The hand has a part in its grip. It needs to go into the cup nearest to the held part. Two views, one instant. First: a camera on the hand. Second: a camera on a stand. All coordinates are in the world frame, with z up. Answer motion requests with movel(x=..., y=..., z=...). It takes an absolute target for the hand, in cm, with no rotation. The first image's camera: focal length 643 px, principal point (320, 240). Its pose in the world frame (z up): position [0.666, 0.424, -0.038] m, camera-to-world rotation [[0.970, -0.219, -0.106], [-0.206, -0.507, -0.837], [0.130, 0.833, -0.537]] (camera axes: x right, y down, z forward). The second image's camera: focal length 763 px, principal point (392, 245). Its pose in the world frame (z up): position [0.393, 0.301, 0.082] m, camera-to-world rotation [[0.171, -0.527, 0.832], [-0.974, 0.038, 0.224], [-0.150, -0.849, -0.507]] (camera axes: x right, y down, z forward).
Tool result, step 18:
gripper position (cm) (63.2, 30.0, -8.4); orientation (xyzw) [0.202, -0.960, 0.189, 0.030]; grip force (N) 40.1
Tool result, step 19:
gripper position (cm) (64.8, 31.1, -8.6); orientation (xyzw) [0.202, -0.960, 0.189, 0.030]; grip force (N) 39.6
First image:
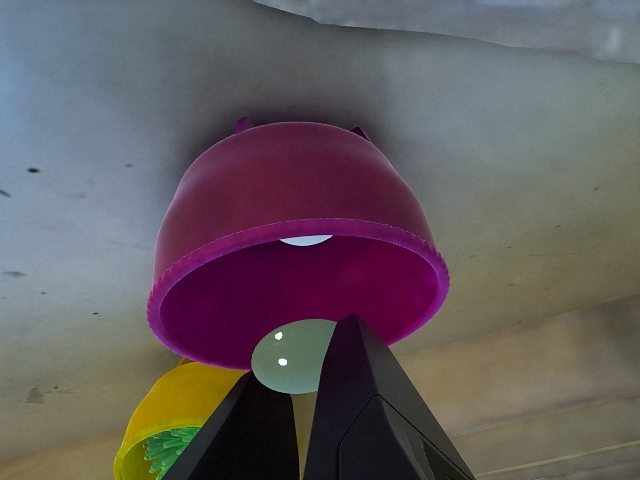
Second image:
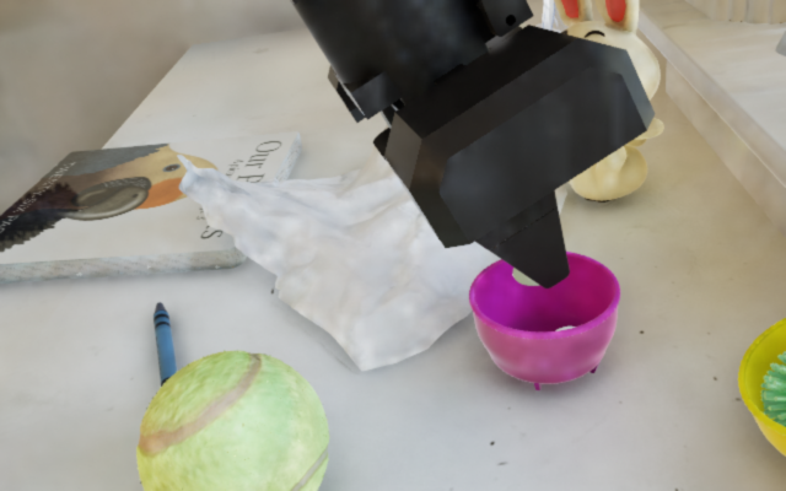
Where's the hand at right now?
(64.8, 31.1, -8.6)
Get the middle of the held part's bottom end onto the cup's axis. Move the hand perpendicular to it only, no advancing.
movel(x=64.9, y=31.0, z=-8.6)
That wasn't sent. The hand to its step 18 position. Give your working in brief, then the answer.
Now at (64.8, 31.1, -8.6)
Move by (-1.6, -1.1, 0.2)
x: 64.8 - 1.6 = 63.2
y: 31.1 - 1.1 = 30.0
z: -8.6 + 0.2 = -8.4
So: movel(x=63.2, y=30.0, z=-8.4)
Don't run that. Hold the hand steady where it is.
movel(x=64.8, y=31.1, z=-8.6)
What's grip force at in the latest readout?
39.6 N
